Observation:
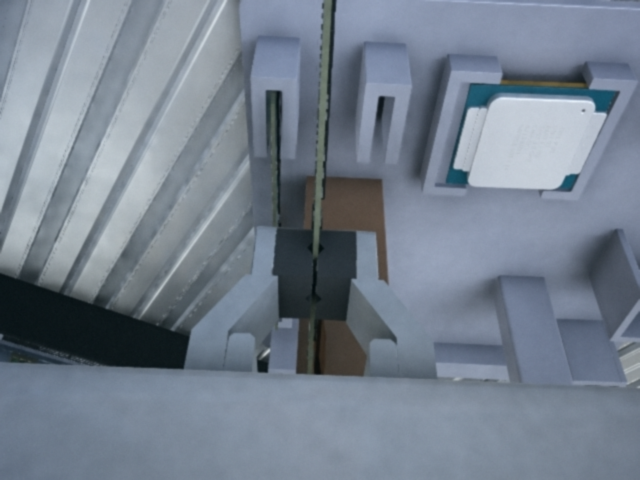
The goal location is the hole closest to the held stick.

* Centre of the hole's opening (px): (319, 349)
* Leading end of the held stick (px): (310, 345)
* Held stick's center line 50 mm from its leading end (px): (315, 242)
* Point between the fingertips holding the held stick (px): (315, 241)
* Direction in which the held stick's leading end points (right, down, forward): [-0.04, 0.68, 0.73]
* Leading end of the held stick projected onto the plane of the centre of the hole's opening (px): (310, 348)
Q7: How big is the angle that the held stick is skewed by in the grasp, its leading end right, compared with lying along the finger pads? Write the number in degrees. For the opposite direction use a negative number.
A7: 0
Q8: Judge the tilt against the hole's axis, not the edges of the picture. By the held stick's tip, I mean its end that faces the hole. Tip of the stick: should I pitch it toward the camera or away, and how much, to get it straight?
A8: Away, 2°
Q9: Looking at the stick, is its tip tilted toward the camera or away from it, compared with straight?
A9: toward
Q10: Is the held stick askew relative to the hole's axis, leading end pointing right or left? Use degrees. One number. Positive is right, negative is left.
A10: 0
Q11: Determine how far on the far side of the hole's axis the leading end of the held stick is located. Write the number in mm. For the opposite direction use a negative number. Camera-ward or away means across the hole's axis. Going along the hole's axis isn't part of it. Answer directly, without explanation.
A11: +0.2
